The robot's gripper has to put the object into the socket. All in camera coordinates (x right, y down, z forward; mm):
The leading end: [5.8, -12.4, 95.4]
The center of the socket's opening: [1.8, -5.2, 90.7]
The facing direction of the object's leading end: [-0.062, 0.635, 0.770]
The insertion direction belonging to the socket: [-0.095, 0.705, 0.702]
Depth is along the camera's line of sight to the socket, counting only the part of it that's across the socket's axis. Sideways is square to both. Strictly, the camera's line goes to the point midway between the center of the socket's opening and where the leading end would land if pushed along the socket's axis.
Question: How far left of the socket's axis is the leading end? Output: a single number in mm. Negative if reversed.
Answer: -3

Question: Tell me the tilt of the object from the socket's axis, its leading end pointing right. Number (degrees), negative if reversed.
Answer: 1

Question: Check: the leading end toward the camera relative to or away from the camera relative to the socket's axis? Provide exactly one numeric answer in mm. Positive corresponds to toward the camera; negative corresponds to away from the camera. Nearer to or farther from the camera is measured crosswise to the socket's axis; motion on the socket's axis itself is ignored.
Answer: -9

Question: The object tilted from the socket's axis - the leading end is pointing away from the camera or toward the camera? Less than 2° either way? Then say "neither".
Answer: Away
